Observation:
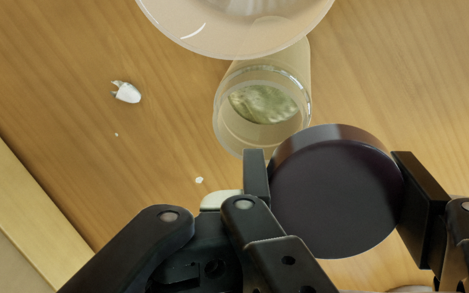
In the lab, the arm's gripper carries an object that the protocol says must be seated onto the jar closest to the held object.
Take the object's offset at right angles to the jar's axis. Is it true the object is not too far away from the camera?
No
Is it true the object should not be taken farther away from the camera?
Yes
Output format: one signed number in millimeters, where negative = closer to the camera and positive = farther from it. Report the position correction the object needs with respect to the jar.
-2
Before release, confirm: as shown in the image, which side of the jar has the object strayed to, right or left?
Right
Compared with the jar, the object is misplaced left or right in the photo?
Right
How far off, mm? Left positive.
-26 mm
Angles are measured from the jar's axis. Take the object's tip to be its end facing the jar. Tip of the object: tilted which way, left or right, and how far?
7° to the left
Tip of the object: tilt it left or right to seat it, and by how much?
Right by 7°
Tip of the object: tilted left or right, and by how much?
Left by 7°
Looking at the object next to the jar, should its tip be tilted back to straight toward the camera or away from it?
Its tip should be tilted back toward the camera.
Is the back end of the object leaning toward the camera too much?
Yes
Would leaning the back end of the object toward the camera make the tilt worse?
Yes
